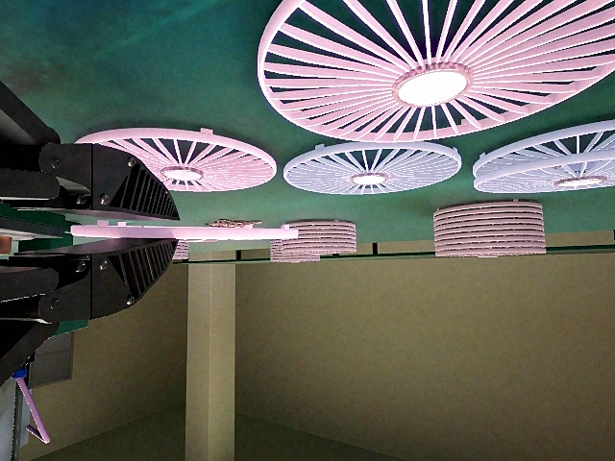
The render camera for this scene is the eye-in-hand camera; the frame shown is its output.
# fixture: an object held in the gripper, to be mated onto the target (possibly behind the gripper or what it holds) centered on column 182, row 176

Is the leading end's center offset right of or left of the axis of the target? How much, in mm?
Right, 9.1 mm
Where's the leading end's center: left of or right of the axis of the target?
Right
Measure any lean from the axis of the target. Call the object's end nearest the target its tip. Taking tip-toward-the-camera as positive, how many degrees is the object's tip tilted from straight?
7 degrees
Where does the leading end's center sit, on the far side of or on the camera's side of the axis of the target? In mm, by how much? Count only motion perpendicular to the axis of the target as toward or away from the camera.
Hard to tell from this view: somewhere between 35.0 mm to the camera's side and 22.0 mm to the camera's side. I'd look again from closer, or from another side.
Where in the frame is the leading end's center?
x=194, y=223
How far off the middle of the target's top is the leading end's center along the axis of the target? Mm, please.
39.0 mm
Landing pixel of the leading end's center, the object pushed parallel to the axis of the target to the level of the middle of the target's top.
x=195, y=167
